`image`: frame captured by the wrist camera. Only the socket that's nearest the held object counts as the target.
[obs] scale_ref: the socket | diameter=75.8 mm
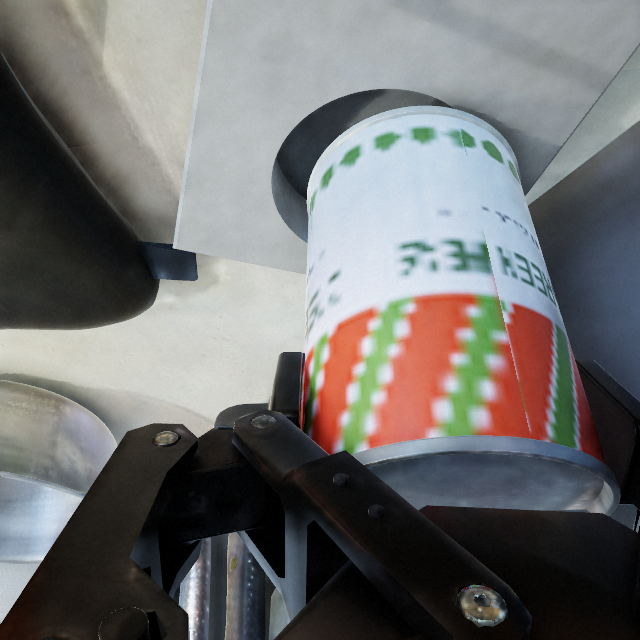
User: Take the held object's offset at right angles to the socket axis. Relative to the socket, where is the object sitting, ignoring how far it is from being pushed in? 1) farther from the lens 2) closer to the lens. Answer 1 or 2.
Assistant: 1
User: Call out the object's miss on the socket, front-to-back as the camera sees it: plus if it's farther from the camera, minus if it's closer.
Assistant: +5.4 mm
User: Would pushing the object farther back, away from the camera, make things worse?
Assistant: Yes
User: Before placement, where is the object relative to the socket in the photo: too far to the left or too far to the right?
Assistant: It's too far to the right.
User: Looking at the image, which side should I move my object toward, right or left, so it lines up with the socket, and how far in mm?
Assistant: Left, 11.2 mm
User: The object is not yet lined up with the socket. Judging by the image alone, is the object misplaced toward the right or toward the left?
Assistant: Toward the right
